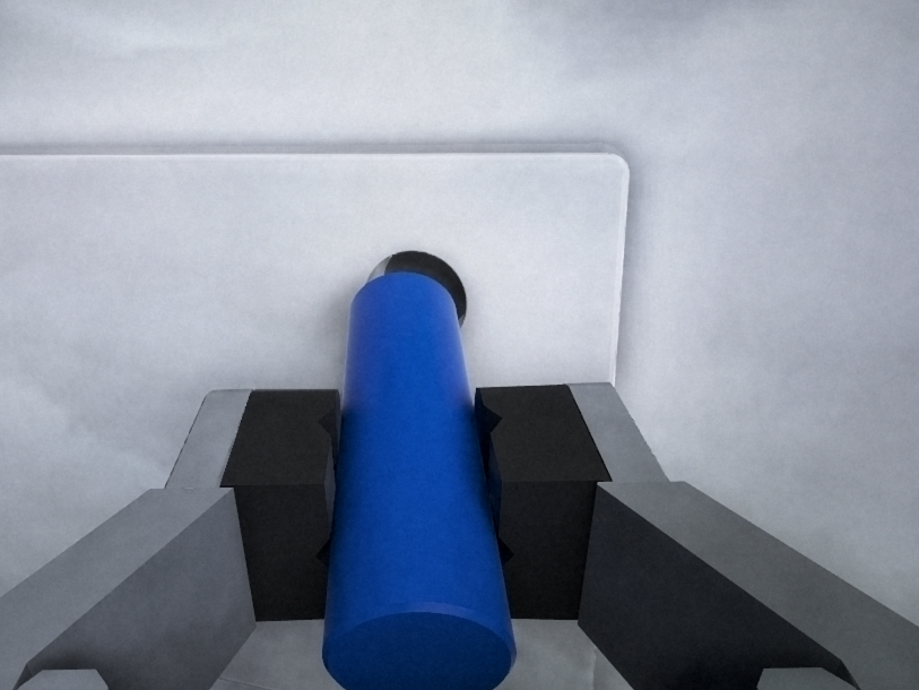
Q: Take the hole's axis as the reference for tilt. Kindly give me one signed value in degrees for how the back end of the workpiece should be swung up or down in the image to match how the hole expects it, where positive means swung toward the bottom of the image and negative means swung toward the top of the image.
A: -19.8°
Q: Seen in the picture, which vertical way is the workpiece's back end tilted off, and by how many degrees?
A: Down, 19.8°
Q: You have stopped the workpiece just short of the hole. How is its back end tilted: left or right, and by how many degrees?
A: Right, 13.2°
